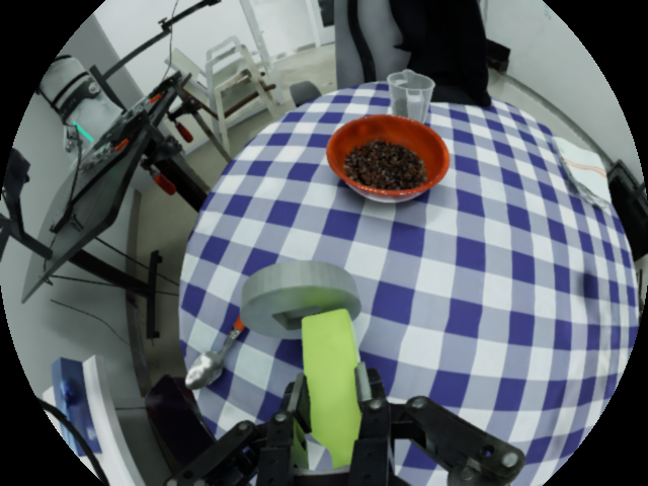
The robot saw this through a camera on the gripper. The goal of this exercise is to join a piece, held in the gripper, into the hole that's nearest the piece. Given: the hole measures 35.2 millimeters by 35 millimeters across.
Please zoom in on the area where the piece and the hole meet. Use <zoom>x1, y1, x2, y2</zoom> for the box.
<zoom>230, 196, 520, 486</zoom>
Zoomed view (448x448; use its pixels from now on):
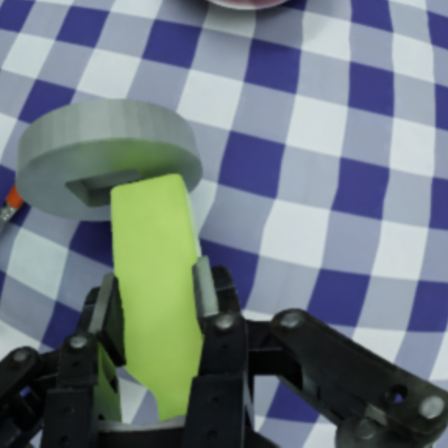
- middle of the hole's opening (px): [110, 190]
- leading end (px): [152, 193]
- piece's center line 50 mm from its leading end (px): [165, 294]
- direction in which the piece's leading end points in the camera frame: [-0.09, -0.66, 0.75]
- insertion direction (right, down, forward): [-0.14, -0.72, 0.68]
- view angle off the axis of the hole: 65°
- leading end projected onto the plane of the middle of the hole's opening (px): [151, 186]

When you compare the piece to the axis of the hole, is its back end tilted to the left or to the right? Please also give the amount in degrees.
left, 3°

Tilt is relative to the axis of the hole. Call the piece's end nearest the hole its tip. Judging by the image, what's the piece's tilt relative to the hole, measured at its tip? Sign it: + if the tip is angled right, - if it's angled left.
3°

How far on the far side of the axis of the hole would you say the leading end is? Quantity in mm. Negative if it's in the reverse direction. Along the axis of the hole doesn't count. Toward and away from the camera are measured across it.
+1.5

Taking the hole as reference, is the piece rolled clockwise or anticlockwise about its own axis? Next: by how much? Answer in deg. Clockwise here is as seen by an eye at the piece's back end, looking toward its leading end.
anticlockwise, 1°

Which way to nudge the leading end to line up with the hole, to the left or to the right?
left

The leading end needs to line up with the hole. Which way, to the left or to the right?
left

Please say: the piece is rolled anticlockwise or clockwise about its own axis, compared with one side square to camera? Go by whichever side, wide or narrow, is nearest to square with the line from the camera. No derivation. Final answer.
anticlockwise

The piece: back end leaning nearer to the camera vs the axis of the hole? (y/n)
yes
